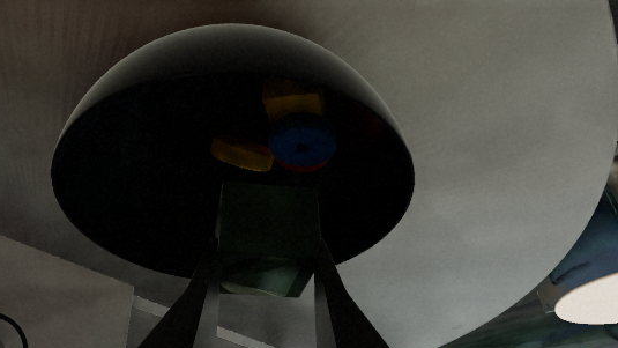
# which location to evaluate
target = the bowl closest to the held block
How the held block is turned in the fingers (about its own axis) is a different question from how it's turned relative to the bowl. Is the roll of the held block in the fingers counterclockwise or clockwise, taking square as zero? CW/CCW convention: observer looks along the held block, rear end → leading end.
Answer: clockwise
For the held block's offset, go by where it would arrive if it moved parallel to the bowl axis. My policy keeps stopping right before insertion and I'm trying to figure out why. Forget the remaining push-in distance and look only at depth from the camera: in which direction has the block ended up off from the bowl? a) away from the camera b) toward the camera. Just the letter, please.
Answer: b
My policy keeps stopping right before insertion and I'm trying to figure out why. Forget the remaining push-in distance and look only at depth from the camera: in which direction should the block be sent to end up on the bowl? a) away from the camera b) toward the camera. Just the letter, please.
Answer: a
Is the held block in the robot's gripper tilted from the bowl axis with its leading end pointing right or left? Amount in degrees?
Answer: 0°
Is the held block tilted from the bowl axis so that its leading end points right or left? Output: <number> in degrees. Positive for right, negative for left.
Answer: 0
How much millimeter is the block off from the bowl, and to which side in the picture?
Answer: 12.9 mm to the right
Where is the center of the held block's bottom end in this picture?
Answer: (262, 210)
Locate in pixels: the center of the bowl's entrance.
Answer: (234, 209)
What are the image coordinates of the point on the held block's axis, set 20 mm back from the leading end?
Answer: (263, 253)
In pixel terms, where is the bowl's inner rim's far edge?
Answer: (237, 281)
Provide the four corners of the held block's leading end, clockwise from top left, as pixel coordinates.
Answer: (222, 180), (317, 188), (296, 235), (215, 229)
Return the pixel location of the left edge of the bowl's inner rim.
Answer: (64, 208)
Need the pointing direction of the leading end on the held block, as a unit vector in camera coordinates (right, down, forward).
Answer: [0.01, -0.84, 0.54]
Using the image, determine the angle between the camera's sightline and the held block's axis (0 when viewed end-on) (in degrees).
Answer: 58
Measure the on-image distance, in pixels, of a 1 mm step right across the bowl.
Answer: 2.0
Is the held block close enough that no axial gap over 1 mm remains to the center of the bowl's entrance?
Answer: no
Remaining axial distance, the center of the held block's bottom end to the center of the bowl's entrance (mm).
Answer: 20.6 mm
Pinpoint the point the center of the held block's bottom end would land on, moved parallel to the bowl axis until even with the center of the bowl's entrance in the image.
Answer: (261, 171)
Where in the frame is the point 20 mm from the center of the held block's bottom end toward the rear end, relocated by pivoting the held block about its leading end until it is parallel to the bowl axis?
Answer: (263, 252)
